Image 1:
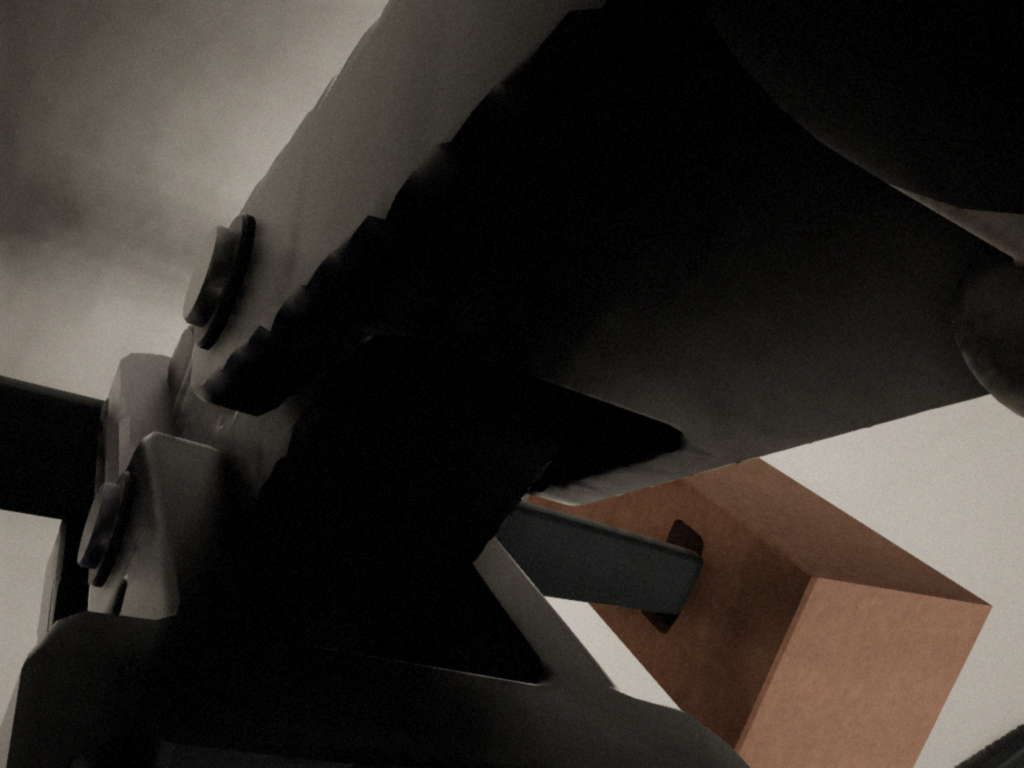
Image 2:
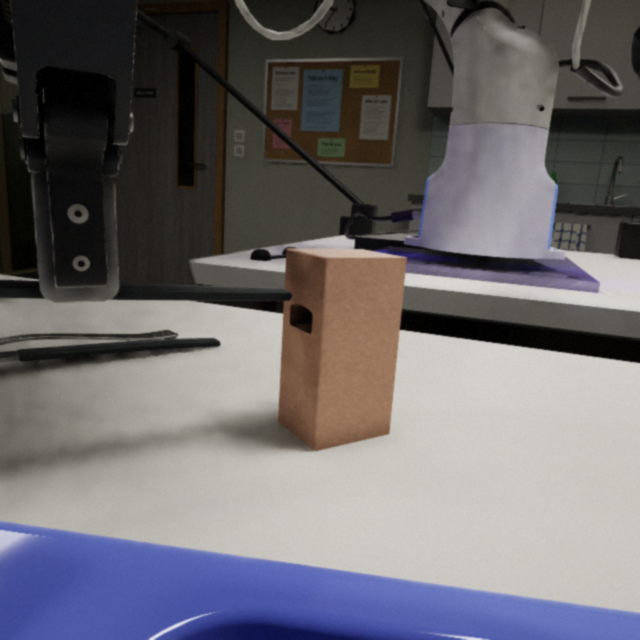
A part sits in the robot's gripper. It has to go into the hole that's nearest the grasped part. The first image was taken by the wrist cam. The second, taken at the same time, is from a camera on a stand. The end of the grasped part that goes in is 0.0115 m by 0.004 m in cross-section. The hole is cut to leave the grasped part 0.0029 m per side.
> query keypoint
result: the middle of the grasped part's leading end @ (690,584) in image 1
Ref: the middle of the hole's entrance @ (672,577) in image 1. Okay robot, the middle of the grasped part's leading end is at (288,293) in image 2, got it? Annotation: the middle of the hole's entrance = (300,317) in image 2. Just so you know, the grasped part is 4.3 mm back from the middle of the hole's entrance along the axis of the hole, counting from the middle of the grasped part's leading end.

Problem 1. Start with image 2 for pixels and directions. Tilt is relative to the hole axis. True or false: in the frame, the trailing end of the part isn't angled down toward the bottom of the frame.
True
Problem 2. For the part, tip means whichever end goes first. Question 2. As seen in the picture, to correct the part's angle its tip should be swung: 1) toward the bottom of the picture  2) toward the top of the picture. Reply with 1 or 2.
2
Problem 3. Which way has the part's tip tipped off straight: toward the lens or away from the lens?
Toward the lens, by 3°.
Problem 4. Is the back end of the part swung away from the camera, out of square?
Yes
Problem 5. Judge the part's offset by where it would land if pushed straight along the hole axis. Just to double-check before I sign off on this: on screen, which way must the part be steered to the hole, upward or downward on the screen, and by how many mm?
Downward, 9 mm
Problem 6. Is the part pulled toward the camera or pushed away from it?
pushed
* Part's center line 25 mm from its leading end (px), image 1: (557,556)
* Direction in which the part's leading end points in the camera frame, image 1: [0.82, 0.26, 0.52]
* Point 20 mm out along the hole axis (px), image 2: (254,320)
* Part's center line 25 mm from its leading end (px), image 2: (226,292)
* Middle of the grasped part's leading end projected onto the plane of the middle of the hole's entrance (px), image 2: (297,293)
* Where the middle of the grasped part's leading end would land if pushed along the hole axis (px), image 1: (712,587)
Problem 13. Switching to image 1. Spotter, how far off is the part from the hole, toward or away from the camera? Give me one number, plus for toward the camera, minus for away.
+10 mm
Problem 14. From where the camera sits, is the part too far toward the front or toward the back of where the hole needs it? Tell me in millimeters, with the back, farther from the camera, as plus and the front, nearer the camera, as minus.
-10 mm
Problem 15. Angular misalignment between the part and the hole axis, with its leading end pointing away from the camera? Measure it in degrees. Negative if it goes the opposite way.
4
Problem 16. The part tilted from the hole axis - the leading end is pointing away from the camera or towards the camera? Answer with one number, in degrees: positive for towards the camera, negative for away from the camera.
-4
